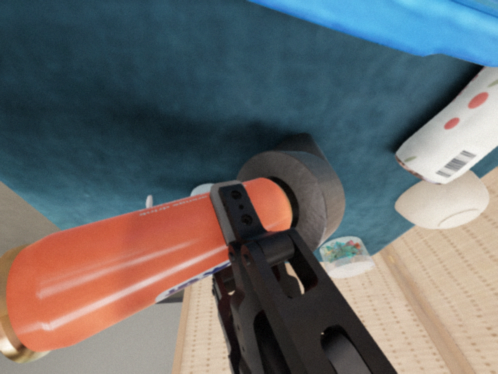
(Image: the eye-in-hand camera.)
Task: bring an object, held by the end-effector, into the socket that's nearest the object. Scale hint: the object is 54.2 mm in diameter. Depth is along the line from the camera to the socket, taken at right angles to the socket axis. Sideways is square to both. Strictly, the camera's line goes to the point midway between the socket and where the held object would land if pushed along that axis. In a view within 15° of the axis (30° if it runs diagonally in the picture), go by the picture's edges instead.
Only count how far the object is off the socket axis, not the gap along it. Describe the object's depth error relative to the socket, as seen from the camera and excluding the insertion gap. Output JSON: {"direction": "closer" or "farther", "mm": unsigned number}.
{"direction": "closer", "mm": 9.4}
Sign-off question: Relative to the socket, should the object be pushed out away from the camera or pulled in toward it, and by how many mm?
Out away from the camera, 9.4 mm
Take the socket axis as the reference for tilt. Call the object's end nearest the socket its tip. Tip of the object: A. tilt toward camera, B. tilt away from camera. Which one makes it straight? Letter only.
B
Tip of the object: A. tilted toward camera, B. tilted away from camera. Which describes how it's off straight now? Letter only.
A
